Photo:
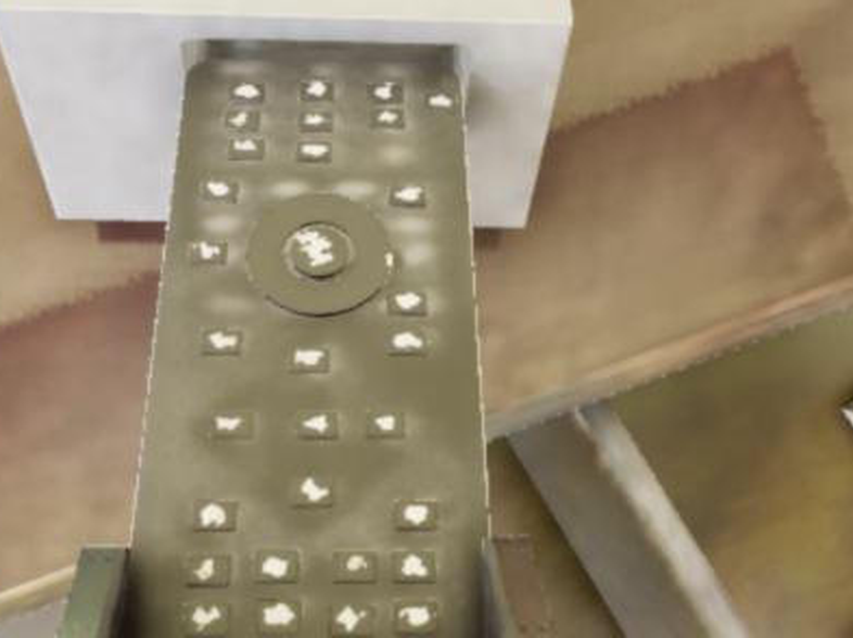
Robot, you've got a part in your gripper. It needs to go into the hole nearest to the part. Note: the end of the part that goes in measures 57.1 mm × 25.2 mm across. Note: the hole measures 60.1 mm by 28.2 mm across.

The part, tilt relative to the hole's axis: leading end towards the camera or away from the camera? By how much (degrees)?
0°

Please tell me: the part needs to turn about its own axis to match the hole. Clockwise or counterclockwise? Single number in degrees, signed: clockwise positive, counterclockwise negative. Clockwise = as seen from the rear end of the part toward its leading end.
-1

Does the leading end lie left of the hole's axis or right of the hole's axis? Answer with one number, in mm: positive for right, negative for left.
-0.6

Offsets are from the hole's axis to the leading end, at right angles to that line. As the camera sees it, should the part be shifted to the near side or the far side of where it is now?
the near side

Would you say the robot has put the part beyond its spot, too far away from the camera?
Yes

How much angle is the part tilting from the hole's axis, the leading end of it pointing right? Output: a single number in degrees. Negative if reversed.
0
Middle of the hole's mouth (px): (327, 86)
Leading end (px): (324, 95)
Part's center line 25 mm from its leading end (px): (322, 189)
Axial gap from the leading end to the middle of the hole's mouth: 0.8 mm
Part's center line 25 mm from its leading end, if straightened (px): (321, 189)
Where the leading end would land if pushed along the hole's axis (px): (324, 92)
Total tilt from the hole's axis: 1°
